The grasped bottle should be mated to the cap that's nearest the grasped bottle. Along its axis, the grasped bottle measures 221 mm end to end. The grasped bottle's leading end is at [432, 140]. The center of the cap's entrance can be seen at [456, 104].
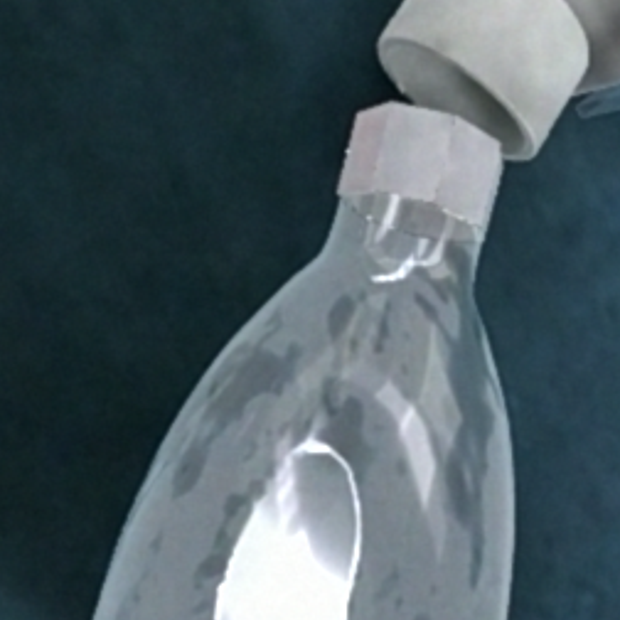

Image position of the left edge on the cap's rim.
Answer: [386, 53]
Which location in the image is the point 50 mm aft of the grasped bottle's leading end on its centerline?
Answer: [359, 421]
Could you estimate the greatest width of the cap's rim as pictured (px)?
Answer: 167 px
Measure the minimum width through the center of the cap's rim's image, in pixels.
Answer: 54 px
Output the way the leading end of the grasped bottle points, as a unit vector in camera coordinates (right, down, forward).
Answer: [0.25, -0.97, -0.02]
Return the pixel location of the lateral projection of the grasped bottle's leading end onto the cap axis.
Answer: [433, 140]
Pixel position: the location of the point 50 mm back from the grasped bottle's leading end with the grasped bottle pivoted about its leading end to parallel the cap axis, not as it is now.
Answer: [281, 385]
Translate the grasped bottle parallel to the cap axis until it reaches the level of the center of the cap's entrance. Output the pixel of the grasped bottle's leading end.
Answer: [455, 103]
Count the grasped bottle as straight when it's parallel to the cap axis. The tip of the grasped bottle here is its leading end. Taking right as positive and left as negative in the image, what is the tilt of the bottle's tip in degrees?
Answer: -17°
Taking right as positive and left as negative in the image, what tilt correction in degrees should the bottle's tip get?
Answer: 17°
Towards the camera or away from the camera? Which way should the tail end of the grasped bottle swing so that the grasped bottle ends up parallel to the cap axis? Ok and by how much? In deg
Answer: away, 6°
